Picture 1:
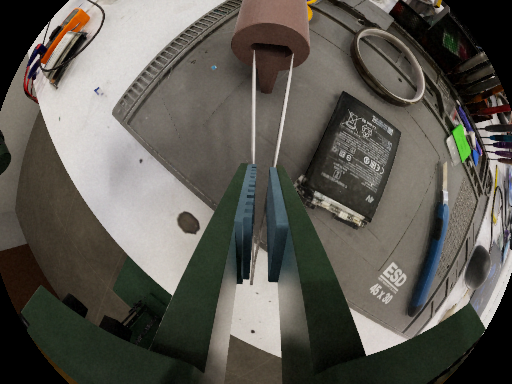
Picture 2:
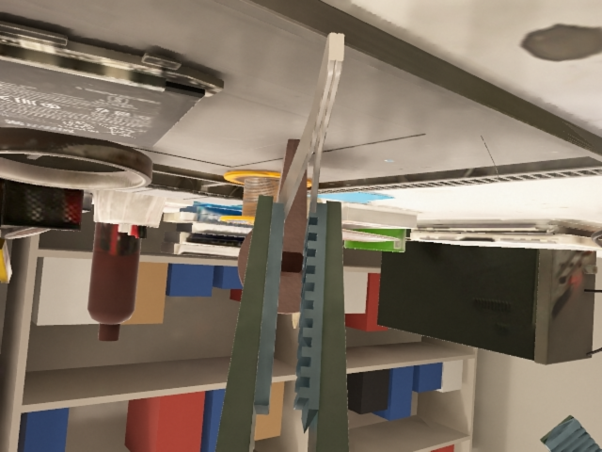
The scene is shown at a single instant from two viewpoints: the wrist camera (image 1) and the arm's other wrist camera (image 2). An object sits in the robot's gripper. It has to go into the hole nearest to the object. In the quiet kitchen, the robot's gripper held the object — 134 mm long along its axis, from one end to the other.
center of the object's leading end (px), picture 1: (273, 51)
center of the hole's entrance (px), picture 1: (270, 50)
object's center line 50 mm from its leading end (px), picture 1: (264, 149)
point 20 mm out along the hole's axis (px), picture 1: (267, 80)
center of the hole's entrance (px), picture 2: (287, 264)
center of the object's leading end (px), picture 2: (282, 270)
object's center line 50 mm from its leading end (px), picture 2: (292, 232)
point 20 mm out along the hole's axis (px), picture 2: (290, 265)
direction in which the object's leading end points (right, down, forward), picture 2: [-0.09, 0.31, 0.95]
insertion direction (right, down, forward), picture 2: [-0.08, 0.04, 1.00]
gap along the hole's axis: 3.1 mm
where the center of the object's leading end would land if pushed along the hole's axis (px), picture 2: (282, 270)
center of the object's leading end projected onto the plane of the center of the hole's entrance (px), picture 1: (274, 47)
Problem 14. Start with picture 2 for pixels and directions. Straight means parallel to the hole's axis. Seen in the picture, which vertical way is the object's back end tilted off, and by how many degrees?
Up, 16°
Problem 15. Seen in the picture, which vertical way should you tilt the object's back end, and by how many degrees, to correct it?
Down, 16°
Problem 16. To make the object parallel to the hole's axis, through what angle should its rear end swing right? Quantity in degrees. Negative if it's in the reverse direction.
-1
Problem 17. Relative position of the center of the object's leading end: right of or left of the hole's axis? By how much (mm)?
left, 2.0 mm
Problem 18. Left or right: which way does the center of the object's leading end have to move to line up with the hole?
right
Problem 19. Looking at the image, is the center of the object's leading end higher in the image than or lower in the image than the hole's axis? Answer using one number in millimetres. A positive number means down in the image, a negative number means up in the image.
2.5
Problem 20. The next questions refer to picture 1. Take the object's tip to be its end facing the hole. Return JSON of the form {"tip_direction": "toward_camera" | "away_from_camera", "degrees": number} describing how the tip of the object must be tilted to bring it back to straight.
{"tip_direction": "away_from_camera", "degrees": 16}
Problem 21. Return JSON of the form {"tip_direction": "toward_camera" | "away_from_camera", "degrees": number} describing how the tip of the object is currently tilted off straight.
{"tip_direction": "toward_camera", "degrees": 16}
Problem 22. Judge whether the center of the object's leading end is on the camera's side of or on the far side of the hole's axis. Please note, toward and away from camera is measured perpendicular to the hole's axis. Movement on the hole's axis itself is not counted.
camera's side
